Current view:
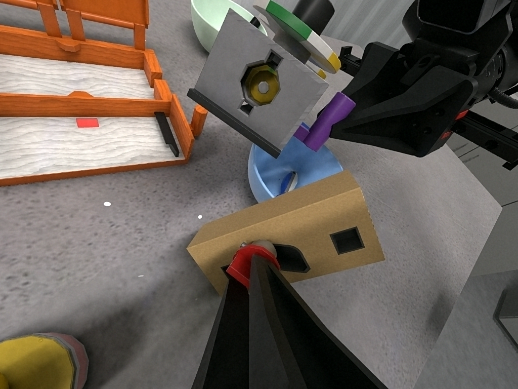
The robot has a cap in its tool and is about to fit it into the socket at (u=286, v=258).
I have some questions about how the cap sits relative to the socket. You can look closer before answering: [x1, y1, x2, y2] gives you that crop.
[180, 180, 320, 320]
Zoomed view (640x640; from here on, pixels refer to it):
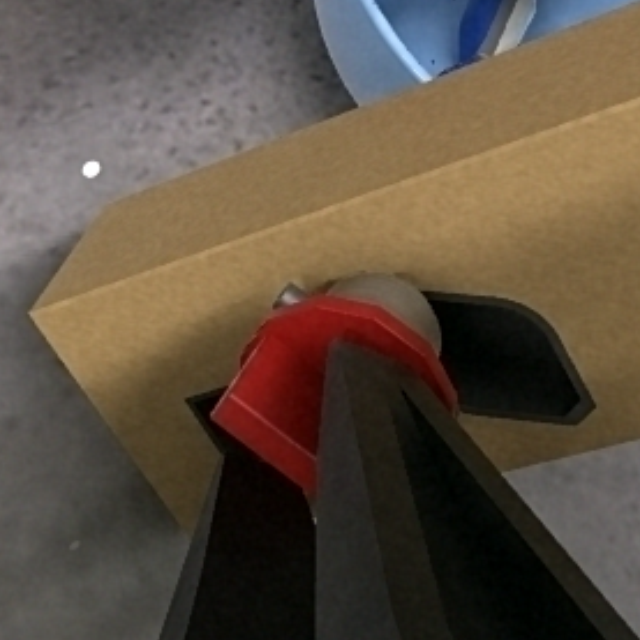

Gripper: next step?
Swing the cap's tail end 9° right and 5° to the far side, pivoting on its leading end. Shift the cap 14.1 mm right and 5.6 mm to the far side. Then slide it straight in.

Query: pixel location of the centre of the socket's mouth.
(486, 358)

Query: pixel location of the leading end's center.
(384, 318)

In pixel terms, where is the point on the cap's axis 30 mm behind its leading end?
(308, 471)

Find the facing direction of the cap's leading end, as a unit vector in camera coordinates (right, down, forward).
[0.29, -0.32, 0.90]

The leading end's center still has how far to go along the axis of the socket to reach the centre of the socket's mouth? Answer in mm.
1.9 mm

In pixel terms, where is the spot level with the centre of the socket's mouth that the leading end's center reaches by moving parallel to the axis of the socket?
(386, 309)

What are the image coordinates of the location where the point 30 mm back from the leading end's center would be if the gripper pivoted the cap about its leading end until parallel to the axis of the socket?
(348, 498)
